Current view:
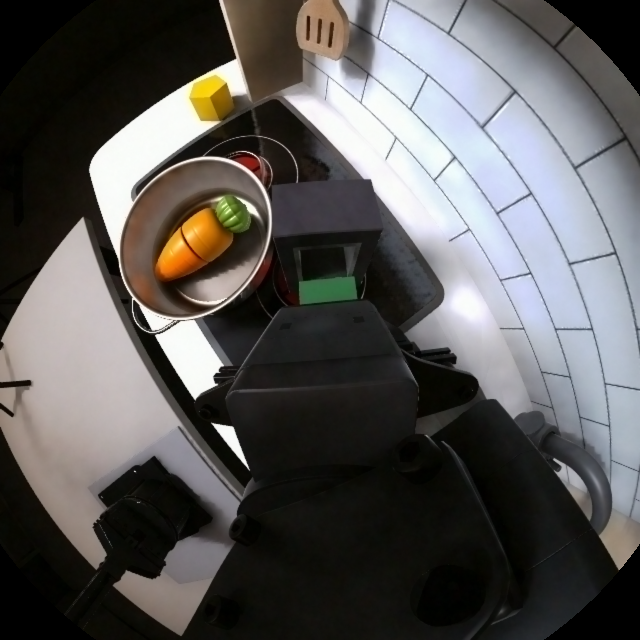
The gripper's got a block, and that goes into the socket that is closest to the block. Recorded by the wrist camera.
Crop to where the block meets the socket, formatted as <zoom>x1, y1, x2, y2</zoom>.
<zoom>250, 220, 360, 330</zoom>
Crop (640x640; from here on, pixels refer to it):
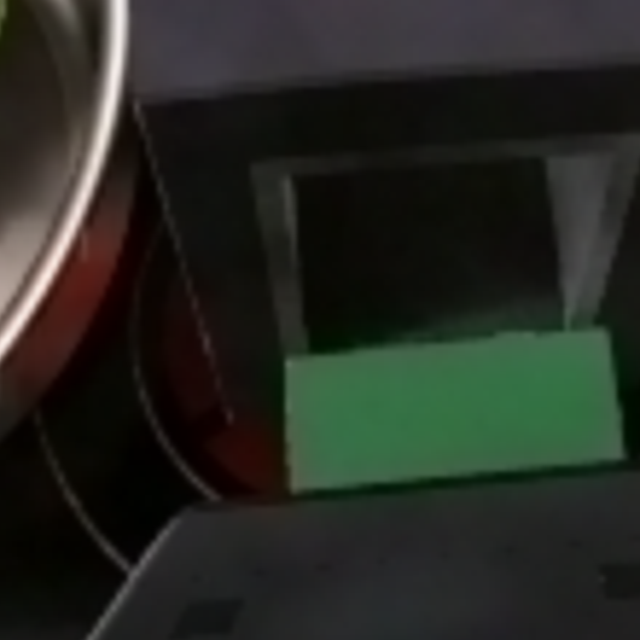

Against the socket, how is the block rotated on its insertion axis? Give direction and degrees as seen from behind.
Anticlockwise 5°

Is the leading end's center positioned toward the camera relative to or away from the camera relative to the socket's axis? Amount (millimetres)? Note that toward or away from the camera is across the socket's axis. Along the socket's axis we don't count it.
Away, 4 mm

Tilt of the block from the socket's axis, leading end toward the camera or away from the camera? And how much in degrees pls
Away, 9 deg

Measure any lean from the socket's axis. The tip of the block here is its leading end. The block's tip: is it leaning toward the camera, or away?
away

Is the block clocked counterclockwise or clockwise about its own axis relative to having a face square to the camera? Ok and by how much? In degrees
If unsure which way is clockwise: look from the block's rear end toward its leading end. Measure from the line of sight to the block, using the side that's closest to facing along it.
Counterclockwise, 1 deg

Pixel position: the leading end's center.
(460, 443)

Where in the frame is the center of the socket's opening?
(443, 261)

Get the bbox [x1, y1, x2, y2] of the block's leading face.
[285, 326, 608, 537]

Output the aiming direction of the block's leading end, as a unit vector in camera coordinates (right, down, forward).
[-0.06, -0.92, 0.38]

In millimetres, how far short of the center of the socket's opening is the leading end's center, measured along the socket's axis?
16 mm

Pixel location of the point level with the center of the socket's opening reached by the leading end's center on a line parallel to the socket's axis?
(441, 282)
